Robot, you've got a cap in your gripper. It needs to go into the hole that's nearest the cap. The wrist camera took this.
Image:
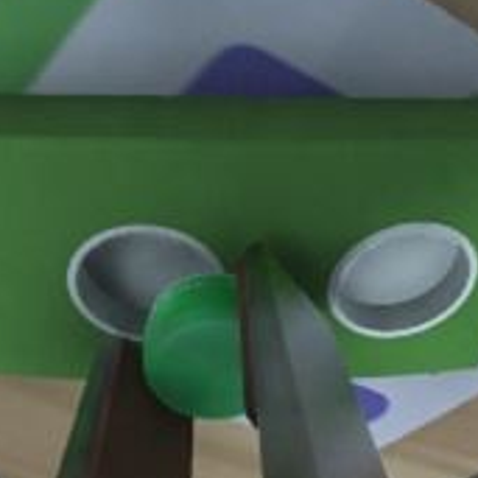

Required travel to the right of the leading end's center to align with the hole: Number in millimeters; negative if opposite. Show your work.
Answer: Leading end at [214, 328], hole at [146, 288]
Gap along the axis ≈ 3.4 mm
Pushed straight in, it lands at [214, 317]
Its miss has a component of 68.6 px to the right
Scale that way ≈ 4.59 px/mm
Offset = 68.6 / 4.59 = 14.9 mm
Answer: -14.9
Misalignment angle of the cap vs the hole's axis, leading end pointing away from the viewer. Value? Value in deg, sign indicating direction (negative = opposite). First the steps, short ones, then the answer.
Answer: If it were straight, the cap would be seen about 47° from end-on
It's seen about 36° from end-on
Its rear end leans 47 - 36 = 11° toward the viewer, so its leading end points away from the viewer
Answer: 11
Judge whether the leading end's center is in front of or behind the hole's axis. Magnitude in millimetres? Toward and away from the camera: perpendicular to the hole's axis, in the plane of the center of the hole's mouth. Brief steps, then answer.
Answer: Leading end at [214, 328], hole at [146, 288]
Gap along the axis ≈ 3.4 mm
Pushed straight in, it lands at [214, 317]
Its miss has a component of 25.9 px away from the viewer
Scale that way ≈ 3.23 px/mm
Offset = 25.9 / 3.23 = 8.0 mm
Answer: Behind, 8.0 mm
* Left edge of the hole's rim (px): [75, 283]
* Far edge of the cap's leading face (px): [211, 377]
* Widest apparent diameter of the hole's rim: 144 px
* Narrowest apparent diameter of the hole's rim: 103 px
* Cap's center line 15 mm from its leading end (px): [216, 371]
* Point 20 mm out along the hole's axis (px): [140, 357]
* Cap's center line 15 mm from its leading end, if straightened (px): [215, 380]
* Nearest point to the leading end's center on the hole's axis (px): [145, 299]
